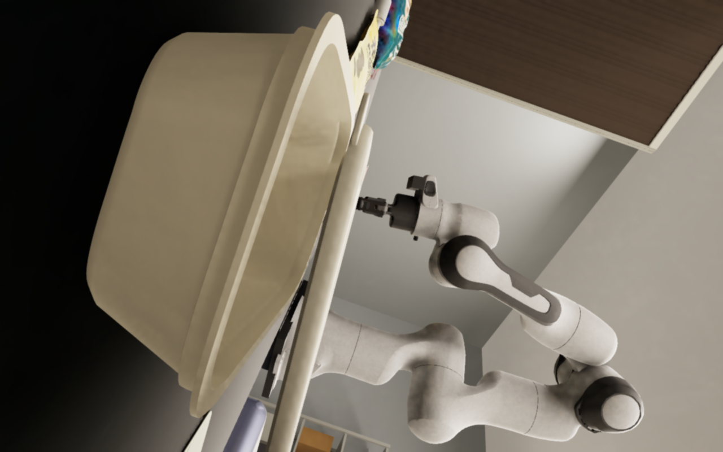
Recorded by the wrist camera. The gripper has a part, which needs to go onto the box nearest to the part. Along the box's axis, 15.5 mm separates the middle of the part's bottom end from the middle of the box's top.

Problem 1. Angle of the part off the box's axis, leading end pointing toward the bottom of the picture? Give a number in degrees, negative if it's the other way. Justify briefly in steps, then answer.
Leading end at (324, 269)
10 mm back along its center line: (345, 275)
If it were straight, that would be at (344, 277)
The difference has a component of 1.8 px toward the top of the picture
At about 2.14 px/mm, that's 1.8 / 2.14 = 0.8 mm
Its rear end leans asin(0.8 / 10) = 5° that way, so its leading end points toward the bottom of the picture
Answer: 5
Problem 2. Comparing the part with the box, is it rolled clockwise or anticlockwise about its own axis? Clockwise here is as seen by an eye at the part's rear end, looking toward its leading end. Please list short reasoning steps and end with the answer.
Across its leading end, its midline runs from (292, 393) to (358, 138)
Matched to the box, that would run from (291, 395) to (358, 138)
So it's rolled about 2° anticlockwise
Answer: anticlockwise
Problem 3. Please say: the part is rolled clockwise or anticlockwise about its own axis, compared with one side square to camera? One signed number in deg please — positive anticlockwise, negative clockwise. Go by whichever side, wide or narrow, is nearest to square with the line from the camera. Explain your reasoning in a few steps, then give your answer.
Across its leading end, its midline runs from (292, 393) to (358, 138)
Square to the camera, that would run from (287, 405) to (358, 144)
So it's rolled about 13° anticlockwise
Answer: 13
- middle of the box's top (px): (308, 212)
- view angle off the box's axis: 83°
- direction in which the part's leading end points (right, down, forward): [-0.97, -0.25, -0.02]
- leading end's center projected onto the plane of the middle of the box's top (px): (293, 258)
